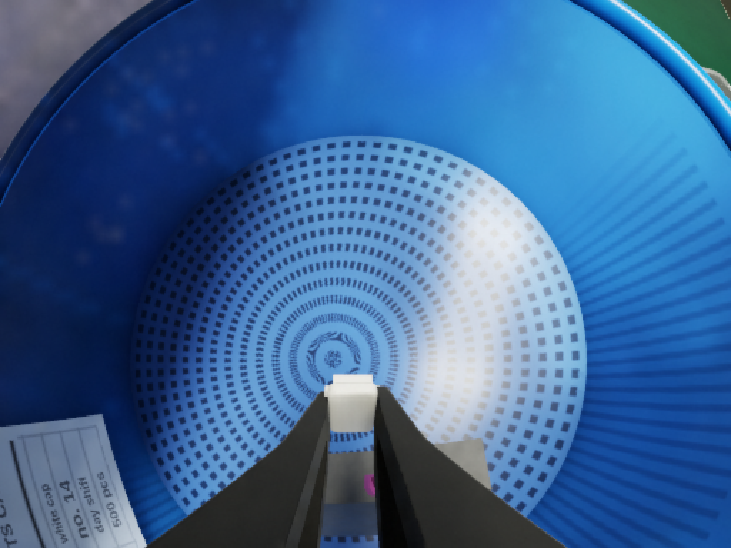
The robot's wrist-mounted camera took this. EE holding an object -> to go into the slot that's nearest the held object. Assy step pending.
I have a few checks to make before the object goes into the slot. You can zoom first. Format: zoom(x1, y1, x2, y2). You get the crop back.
zoom(280, 330, 490, 540)
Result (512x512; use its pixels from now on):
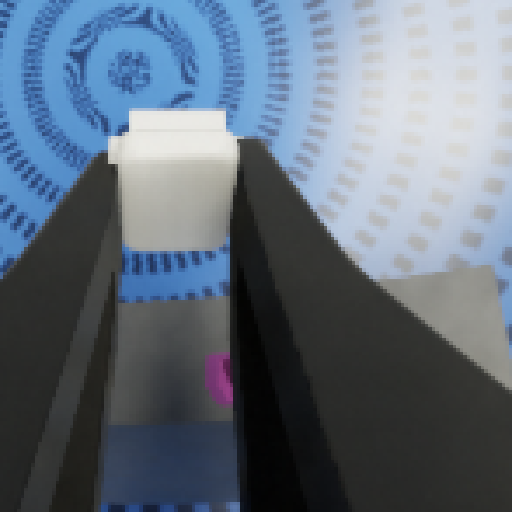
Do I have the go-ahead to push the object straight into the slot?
Not yet. Swing the object's rear end 11° to the left and 13° away from the viewer, pivoting on its leading end. Turn it 4° clockwise, as seen from its rear end. Shift the object 5.9 mm to the right and 6.2 mm toward the viewer. Then slide it straight in.
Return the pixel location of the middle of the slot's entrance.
[271, 375]
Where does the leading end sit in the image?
[174, 231]
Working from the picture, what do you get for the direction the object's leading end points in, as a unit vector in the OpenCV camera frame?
[-0.05, 0.78, 0.62]
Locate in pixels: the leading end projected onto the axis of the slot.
[229, 251]
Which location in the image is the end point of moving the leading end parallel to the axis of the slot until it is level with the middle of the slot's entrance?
[224, 357]
